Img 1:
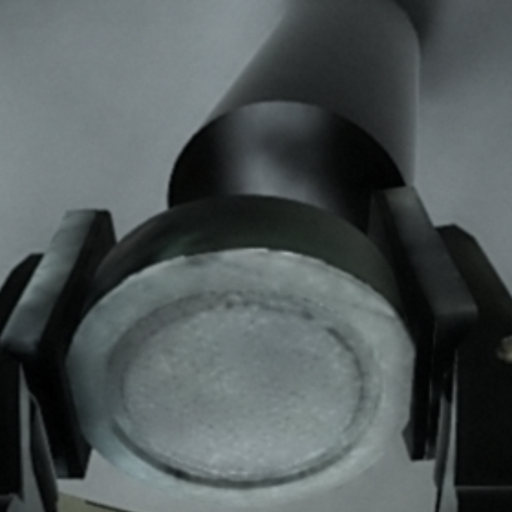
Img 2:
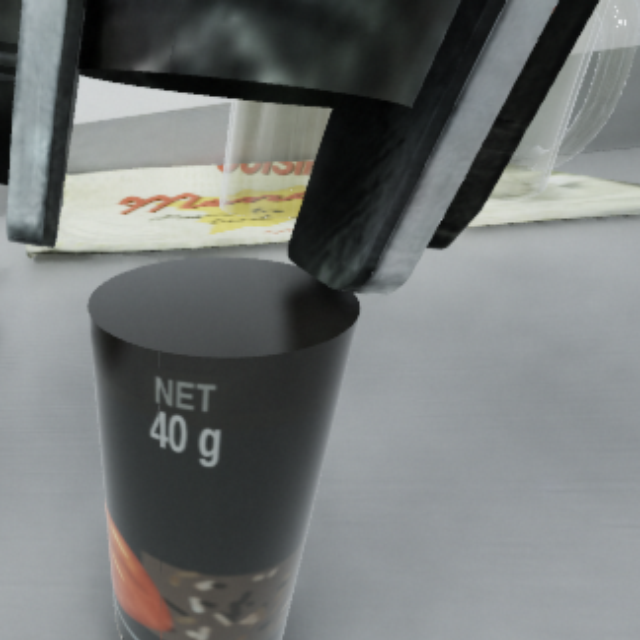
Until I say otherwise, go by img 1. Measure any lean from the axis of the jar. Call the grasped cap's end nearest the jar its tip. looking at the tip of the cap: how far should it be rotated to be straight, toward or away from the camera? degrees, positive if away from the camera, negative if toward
-5°

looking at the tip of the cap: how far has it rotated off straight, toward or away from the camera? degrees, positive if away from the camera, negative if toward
+5°

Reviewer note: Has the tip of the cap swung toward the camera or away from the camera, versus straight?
The tip has swung 5° away from the camera.

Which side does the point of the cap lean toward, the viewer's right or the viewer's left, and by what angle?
The viewer's left, 13°

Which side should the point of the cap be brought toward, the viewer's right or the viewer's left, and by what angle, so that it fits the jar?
The viewer's right, 13°
